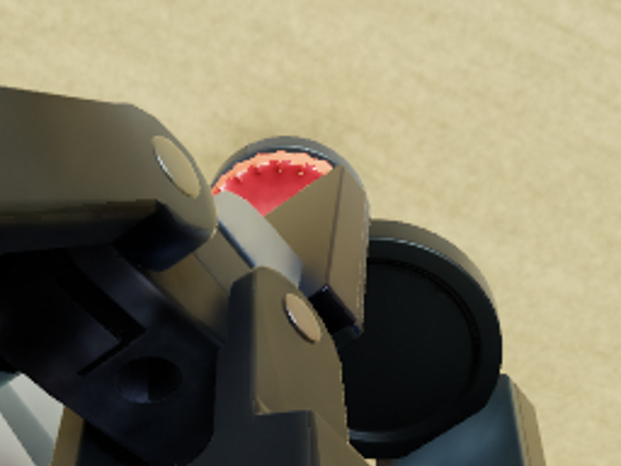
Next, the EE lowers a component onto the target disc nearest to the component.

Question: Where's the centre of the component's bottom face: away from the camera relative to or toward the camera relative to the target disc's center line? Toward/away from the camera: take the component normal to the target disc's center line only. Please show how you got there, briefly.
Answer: Leading end at [376, 331], target disc at [283, 244]
Gap along the axis ≈ 56.7 mm
Pushed straight on, it lands at [364, 192]
Its miss has a component of 54.4 px toward the camera
Scale that way ≈ 5.21 px/mm
Offset = 54.4 / 5.21 = 10.4 mm
Answer: Toward
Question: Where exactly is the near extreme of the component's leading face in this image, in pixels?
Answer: [380, 217]
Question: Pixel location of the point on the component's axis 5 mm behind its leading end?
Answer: [375, 349]
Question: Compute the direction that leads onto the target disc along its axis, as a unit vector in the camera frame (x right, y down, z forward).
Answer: [-0.09, -0.27, 0.96]
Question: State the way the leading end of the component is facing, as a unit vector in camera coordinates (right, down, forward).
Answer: [-0.02, -0.28, 0.96]
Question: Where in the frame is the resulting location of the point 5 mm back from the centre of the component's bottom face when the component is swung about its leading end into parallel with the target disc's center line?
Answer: [378, 349]
